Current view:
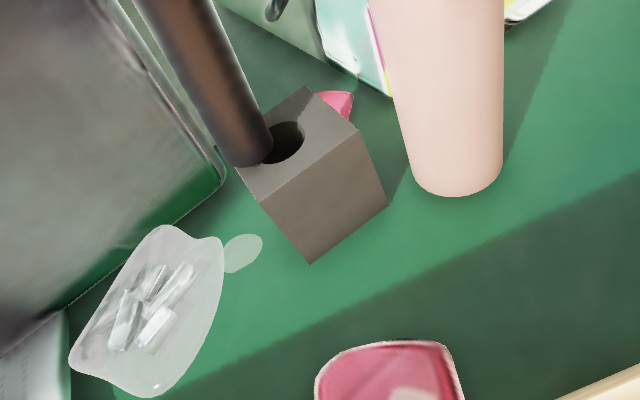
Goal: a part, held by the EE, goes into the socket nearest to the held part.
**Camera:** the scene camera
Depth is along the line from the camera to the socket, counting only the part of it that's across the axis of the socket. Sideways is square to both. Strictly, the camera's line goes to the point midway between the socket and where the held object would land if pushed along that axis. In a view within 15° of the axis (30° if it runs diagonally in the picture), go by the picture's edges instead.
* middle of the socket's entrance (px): x=278, y=141
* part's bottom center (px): x=249, y=150
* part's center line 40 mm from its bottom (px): x=197, y=48
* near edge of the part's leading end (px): x=258, y=164
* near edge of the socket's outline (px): x=290, y=157
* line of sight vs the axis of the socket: 52 degrees
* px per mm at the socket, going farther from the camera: 1.7
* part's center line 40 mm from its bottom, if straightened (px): x=182, y=58
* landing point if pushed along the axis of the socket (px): x=252, y=153

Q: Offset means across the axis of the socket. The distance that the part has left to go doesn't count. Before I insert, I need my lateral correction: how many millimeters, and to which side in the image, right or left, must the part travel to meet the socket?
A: 10.4 mm, right

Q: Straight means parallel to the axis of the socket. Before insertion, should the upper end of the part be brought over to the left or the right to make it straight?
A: left

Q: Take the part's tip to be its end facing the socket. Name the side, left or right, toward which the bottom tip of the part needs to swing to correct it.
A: right
